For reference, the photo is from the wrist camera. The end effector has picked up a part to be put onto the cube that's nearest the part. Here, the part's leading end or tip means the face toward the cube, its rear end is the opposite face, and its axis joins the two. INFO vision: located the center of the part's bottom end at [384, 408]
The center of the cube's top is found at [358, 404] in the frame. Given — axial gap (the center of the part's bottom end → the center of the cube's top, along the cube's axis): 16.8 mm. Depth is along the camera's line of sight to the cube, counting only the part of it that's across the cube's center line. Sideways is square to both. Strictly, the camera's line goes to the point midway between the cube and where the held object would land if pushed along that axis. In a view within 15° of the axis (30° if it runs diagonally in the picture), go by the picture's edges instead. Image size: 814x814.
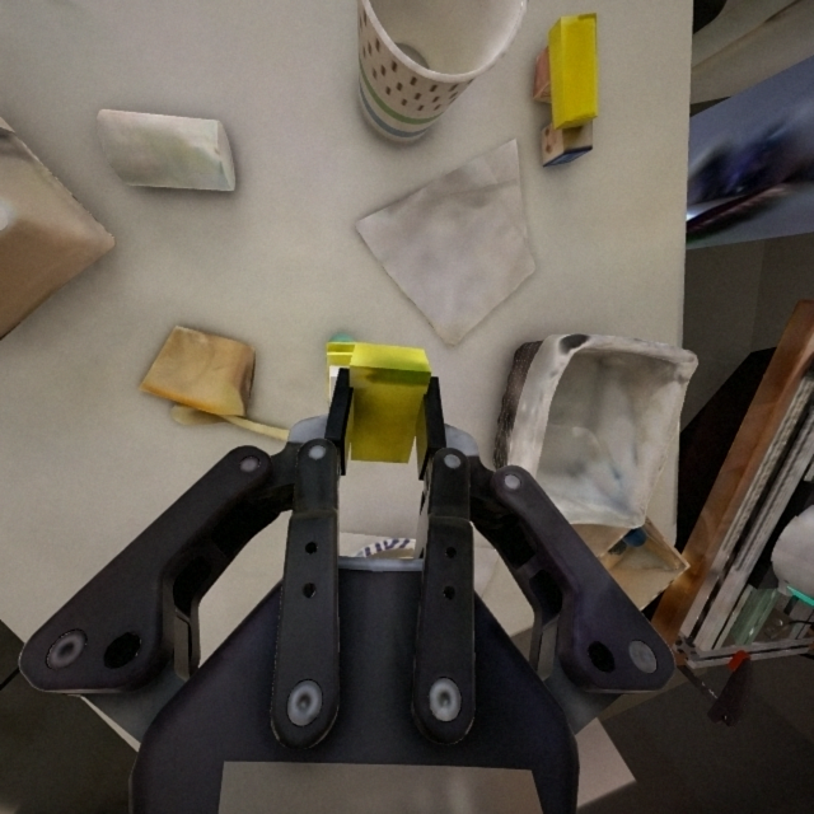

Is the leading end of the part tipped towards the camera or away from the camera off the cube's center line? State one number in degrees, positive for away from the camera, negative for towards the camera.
-5

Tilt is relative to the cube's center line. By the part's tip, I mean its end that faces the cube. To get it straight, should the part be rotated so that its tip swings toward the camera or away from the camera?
Away from the camera

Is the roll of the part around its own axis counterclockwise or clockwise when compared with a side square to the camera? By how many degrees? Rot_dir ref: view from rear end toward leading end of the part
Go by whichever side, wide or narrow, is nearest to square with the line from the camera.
clockwise, 4°

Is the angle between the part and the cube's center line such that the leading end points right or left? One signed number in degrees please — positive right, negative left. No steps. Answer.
12

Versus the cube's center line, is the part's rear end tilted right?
no

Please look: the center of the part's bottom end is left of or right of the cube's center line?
right

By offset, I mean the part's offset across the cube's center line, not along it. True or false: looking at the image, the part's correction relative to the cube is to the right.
False
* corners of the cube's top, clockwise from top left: [329, 375], [388, 378], [384, 430], [328, 430]
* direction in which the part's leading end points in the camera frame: [-0.06, -0.44, 0.90]
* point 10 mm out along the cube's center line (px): [360, 410]
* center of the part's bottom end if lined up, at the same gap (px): [361, 415]
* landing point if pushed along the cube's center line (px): [379, 398]
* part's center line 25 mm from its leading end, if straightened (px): [394, 427]
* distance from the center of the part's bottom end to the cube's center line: 11.2 mm
